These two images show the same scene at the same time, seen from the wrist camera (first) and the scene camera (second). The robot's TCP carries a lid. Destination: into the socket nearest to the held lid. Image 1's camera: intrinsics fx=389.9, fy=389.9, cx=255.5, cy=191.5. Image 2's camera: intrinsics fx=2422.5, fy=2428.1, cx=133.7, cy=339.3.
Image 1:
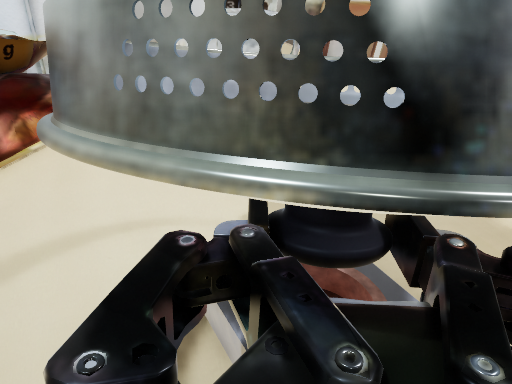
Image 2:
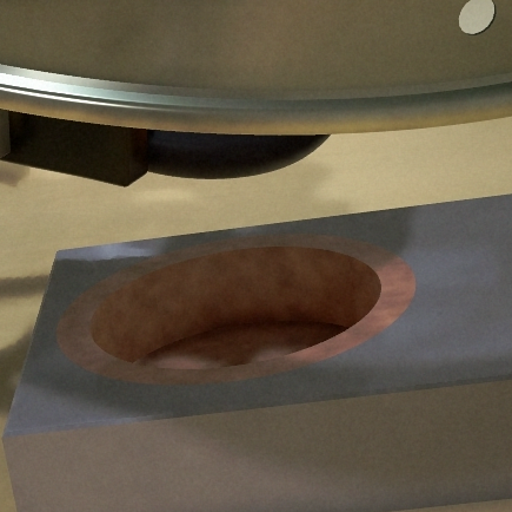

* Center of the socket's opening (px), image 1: (315, 302)
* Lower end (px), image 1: (324, 245)
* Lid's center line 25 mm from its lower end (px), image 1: (329, 189)
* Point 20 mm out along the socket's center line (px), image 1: (320, 271)
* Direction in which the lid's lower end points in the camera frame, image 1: [-0.04, 0.96, 0.28]
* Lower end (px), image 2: (198, 127)
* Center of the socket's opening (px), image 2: (234, 304)
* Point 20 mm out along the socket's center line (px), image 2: (219, 210)
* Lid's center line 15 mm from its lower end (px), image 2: (202, 55)
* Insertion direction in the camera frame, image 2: [0.16, 0.90, 0.39]
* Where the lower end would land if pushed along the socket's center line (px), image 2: (227, 301)
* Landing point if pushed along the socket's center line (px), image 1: (314, 306)
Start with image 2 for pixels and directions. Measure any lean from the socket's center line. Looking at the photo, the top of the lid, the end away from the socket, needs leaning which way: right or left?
left
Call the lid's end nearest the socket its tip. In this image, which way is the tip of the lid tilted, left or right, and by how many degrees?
Left, 11 degrees
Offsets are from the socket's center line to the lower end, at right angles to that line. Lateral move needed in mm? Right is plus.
1.3 mm
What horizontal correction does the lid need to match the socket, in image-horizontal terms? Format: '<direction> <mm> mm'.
right 1.3 mm
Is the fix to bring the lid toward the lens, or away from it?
Toward the lens, 2.1 mm.
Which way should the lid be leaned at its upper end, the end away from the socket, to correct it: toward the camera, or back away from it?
Back away from it
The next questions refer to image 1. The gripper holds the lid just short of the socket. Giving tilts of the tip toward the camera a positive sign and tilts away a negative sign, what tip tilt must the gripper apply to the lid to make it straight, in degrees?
-14°
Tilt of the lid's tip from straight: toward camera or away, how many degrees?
Toward, 14°
